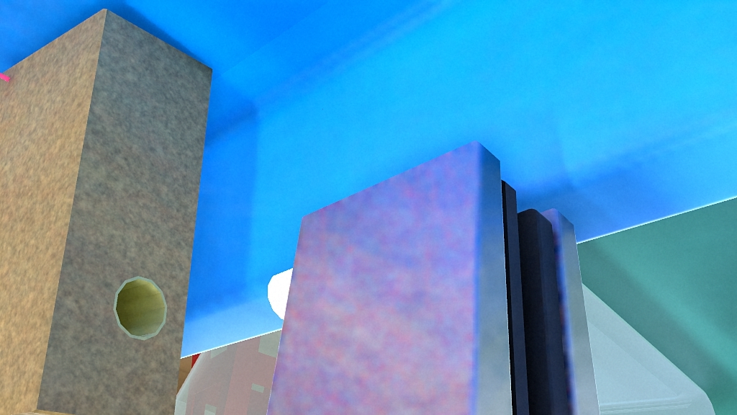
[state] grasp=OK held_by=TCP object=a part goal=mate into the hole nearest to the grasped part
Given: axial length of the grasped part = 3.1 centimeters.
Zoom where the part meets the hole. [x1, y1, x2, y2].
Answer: [80, 125, 370, 415]
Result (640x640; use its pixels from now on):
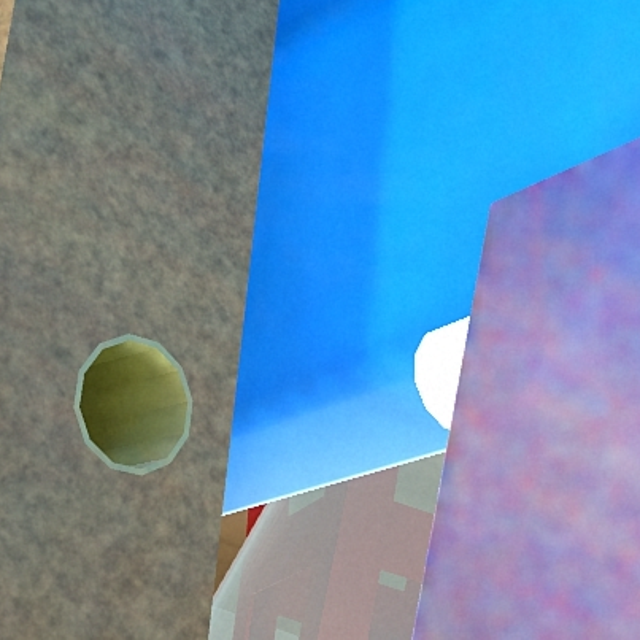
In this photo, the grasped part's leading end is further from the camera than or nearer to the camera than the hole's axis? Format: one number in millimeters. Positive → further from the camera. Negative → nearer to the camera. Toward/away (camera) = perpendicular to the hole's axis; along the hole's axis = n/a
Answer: 4
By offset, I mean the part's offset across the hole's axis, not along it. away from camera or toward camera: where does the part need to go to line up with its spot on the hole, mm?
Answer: toward camera, 4 mm
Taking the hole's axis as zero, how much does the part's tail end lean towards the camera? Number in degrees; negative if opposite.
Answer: -1
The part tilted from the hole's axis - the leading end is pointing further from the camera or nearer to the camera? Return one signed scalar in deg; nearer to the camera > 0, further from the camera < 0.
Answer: 1
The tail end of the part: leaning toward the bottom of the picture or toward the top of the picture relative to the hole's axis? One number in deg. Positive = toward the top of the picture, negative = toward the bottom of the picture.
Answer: 6
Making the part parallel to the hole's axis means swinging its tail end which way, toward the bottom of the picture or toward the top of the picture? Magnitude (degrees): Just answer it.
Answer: down, 6°
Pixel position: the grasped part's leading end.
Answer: (454, 379)
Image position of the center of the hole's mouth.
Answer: (135, 404)
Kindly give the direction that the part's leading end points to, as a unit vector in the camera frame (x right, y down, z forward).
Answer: [-0.76, 0.32, 0.56]
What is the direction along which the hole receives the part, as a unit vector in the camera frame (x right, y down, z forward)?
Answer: [-0.78, 0.22, 0.58]
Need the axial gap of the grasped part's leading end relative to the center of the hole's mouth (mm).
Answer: 23 mm
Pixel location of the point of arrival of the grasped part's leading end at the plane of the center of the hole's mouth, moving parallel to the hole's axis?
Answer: (199, 435)
